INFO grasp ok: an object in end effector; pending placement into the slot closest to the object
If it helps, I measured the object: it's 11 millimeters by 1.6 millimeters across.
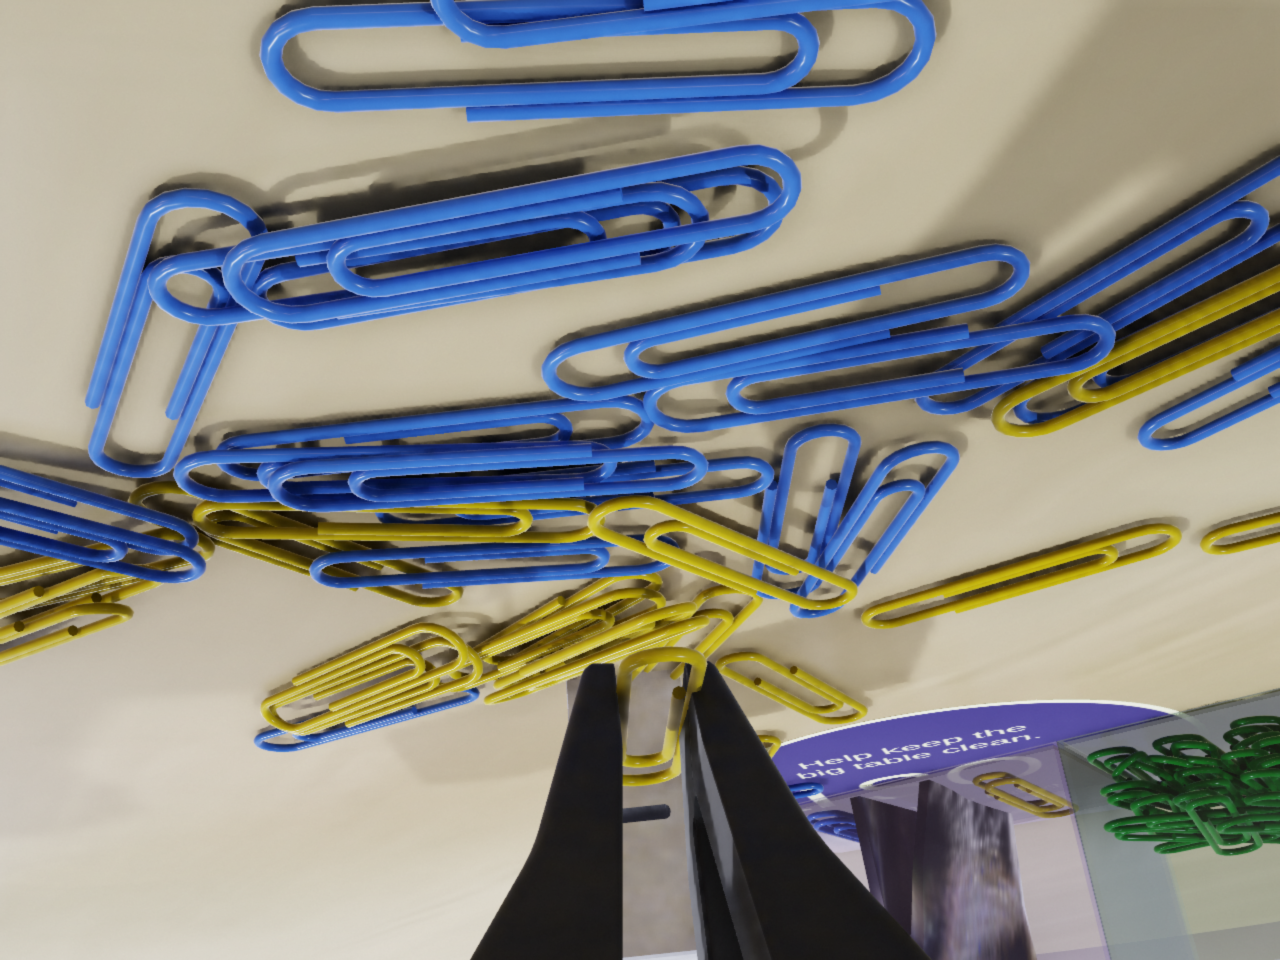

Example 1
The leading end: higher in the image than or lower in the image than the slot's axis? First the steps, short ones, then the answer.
Leading end at [640, 781], slot at [635, 814]
Gap along the axis ≈ 40.0 mm
Pushed straight in, it lands at [653, 842]
Its miss has a component of 28.3 px down in the image
Scale that way ≈ 6.07 px/mm
Offset = 28.3 / 6.07 = 4.7 mm
So: lower
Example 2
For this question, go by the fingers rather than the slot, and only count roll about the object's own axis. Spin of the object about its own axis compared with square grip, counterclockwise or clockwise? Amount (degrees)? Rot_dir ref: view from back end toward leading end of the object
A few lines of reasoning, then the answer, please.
Across its leading end, its midline runs from [614, 783] to [667, 779]
Square in the fingers, that would run from [614, 782] to [667, 780]
So it's rolled about 2° counterclockwise
So: 2 deg counterclockwise
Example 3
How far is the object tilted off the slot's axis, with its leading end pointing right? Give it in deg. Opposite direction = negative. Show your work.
Leading end at [640, 781]
50 mm back along its center line: [656, 653]
If it were straight, that would be at [615, 654]
The difference has a component of 41.2 px right
At about 9.92 px/mm, that's 41.2 / 9.92 = 4.2 mm
Its back end leans asin(4.2 / 50) = 5° that way, so its leading end points left
So: -5
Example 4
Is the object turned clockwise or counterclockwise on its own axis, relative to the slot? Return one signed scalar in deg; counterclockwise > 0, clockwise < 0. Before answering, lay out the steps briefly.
Across its leading end, its midline runs from [614, 783] to [667, 779]
Matched to the slot, that would run from [614, 783] to [667, 779]
So it's rolled about 0°
So: 0
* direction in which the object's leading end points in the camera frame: [-0.03, 0.48, 0.88]
